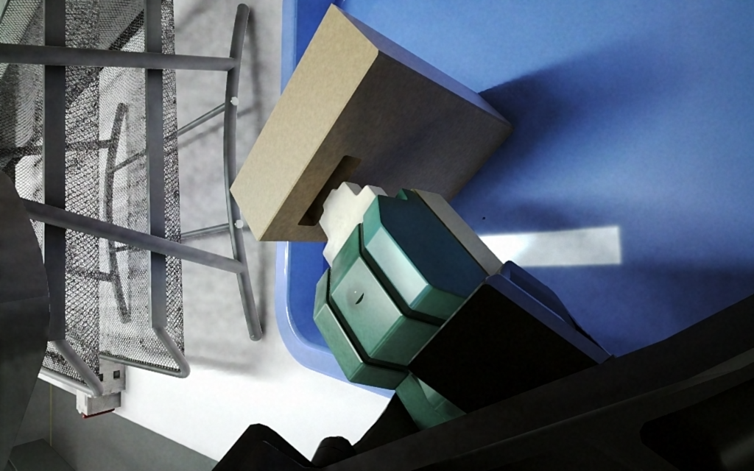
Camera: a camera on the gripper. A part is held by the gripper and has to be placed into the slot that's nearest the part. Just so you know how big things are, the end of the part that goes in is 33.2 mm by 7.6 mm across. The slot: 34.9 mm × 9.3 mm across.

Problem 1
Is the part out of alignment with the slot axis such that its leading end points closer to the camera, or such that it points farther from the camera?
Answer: Farther
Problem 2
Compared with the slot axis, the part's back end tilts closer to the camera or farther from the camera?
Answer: Closer
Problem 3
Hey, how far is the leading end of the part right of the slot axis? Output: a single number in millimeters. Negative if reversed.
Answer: +1
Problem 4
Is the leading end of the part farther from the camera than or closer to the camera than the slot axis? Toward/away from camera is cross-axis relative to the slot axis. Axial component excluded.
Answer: Farther
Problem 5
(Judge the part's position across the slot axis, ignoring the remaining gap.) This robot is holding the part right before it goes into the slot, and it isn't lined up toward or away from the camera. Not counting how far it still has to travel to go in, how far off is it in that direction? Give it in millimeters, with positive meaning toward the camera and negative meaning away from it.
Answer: -3 mm
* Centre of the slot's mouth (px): (328, 193)
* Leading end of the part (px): (334, 197)
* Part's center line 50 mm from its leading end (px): (404, 297)
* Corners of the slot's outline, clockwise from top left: (344, 154), (362, 159), (315, 226), (296, 225)
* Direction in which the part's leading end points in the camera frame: [-0.50, -0.68, 0.54]
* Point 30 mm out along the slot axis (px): (369, 252)
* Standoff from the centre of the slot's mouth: 1 mm
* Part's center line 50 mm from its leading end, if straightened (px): (406, 302)
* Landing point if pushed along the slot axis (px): (332, 195)
